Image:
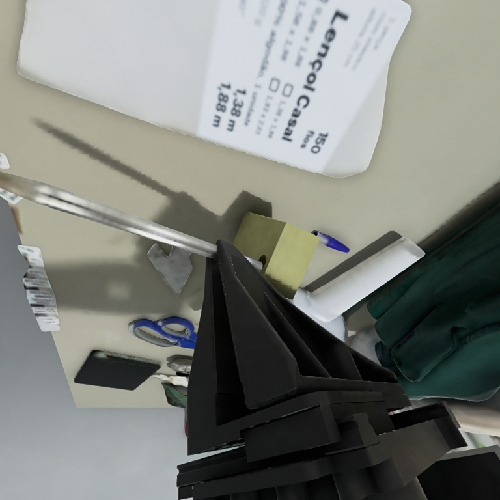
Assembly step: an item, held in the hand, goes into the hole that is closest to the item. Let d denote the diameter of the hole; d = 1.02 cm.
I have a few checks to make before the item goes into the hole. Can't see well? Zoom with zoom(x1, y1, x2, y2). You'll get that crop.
zoom(200, 230, 300, 330)
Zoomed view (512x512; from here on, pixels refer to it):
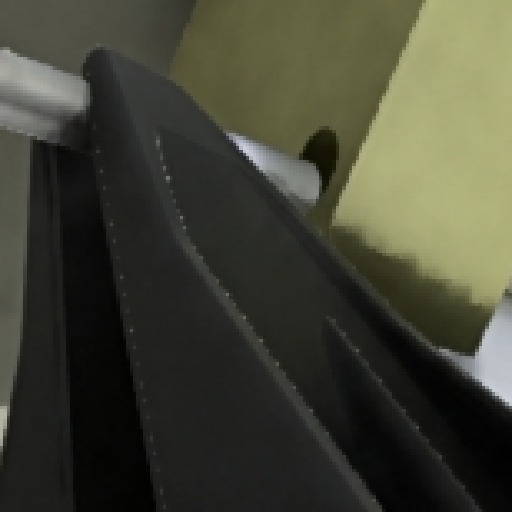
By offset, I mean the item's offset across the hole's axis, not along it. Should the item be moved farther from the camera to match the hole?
Yes
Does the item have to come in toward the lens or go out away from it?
out
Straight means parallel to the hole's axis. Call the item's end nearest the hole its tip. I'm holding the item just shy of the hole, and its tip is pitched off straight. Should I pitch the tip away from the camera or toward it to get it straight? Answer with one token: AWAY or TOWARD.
TOWARD
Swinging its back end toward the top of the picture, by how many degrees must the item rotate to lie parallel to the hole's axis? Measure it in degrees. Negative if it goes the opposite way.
0
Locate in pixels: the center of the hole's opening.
(315, 166)
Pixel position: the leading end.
(298, 188)
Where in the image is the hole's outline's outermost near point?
(334, 172)
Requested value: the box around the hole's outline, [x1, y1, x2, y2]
[293, 127, 338, 205]
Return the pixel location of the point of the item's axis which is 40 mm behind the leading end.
(41, 102)
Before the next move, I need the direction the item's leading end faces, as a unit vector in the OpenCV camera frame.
[0.67, 0.26, 0.70]
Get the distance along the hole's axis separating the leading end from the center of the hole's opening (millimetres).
2.7 mm
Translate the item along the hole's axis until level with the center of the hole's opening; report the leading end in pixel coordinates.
(316, 194)
